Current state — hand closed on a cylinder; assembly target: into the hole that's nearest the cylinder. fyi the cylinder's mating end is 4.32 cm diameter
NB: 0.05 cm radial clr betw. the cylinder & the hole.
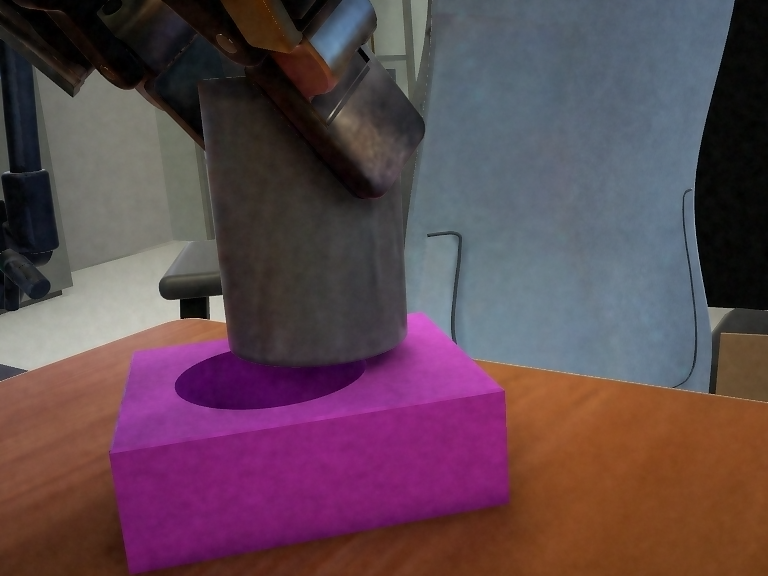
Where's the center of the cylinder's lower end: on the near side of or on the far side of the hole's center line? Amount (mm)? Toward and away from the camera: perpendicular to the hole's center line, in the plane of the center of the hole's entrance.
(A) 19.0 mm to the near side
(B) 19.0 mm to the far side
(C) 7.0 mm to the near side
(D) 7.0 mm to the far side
D
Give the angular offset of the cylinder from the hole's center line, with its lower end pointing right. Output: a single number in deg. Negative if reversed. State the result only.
-1
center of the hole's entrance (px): (271, 371)
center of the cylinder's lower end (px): (319, 337)
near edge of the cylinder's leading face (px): (325, 367)
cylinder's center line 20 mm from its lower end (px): (312, 256)
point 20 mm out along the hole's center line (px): (262, 288)
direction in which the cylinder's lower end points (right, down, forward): [0.06, 0.97, 0.24]
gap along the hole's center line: 4.7 mm
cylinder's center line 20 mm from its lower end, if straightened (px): (311, 257)
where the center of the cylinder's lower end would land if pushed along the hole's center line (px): (320, 356)
